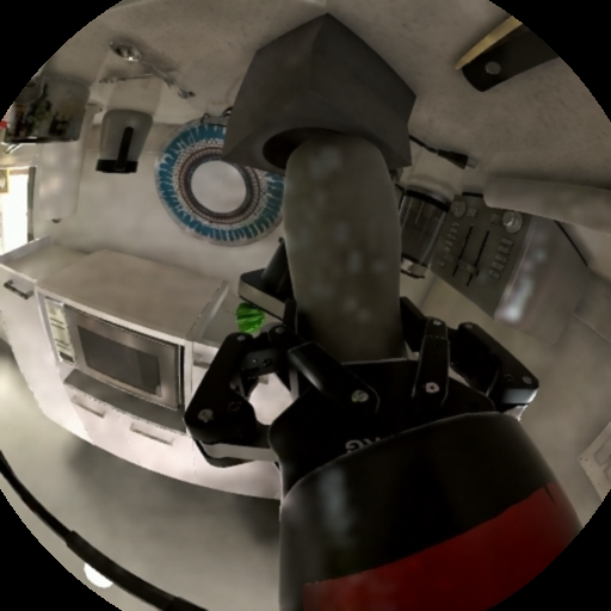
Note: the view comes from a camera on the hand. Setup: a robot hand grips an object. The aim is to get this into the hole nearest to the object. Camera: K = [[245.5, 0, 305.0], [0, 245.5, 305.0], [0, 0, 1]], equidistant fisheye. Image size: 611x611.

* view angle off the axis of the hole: 61 deg
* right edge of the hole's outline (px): [364, 157]

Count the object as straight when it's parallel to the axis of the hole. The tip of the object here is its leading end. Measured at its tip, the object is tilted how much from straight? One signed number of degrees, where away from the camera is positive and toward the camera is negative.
+14°
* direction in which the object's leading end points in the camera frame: [-0.03, -0.99, 0.13]
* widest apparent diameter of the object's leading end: 95 px
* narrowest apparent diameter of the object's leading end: 58 px
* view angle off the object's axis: 50 deg
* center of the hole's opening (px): [313, 154]
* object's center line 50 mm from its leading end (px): [341, 217]
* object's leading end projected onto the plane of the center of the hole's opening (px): [335, 154]

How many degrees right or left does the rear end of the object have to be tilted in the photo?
5° left.

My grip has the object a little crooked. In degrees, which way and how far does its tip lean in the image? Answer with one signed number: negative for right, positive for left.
5°
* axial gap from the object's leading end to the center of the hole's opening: 0.0108 m
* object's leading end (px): [335, 165]

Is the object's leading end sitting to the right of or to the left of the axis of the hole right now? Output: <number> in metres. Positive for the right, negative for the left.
0.0181

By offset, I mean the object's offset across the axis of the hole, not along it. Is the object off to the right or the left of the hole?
It's off to the right.
